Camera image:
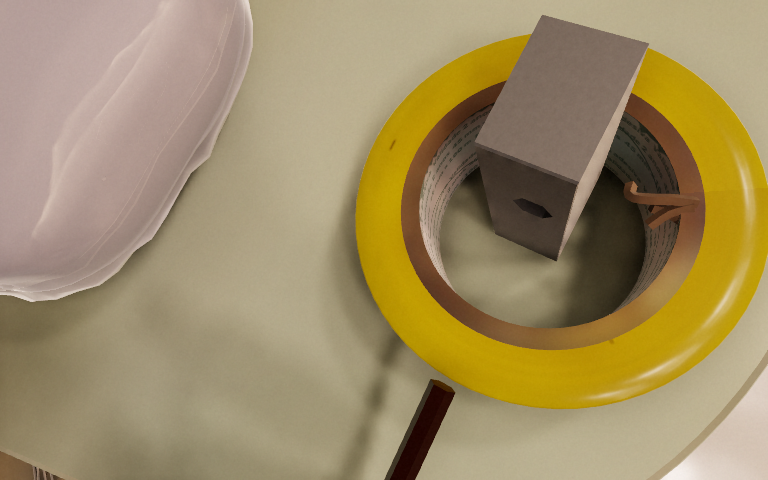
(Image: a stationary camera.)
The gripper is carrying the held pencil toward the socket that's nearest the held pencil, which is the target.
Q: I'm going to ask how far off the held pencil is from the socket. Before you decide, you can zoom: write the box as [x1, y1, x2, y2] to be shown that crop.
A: [280, 10, 750, 480]
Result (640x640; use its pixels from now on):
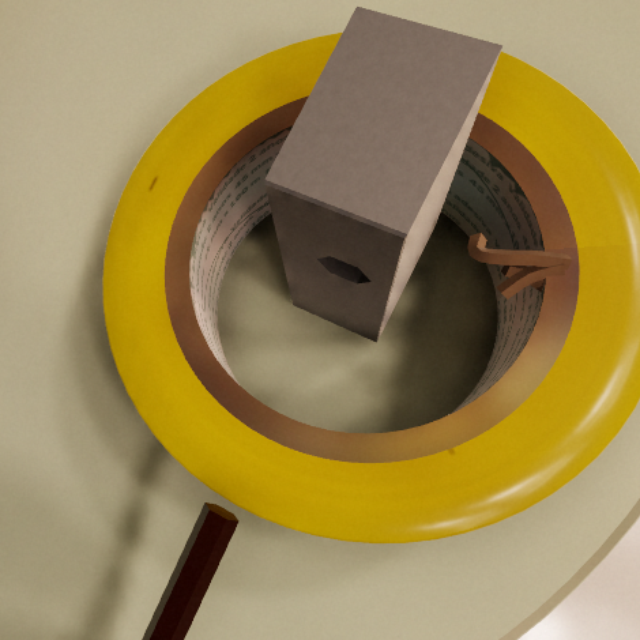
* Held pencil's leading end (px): (222, 511)
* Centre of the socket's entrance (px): (343, 270)
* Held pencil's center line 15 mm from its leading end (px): (190, 579)
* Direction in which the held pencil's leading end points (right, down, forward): [0.41, -0.91, -0.03]
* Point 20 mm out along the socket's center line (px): (299, 355)
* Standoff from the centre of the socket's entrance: 54.9 mm
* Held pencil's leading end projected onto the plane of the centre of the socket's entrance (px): (345, 271)
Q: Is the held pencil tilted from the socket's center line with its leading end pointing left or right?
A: Left
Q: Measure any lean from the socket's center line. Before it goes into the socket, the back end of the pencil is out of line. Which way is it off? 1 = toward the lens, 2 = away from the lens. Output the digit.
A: 2
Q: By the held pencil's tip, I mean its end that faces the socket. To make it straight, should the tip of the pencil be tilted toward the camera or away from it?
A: The tip should be tilted 8° away from the camera.
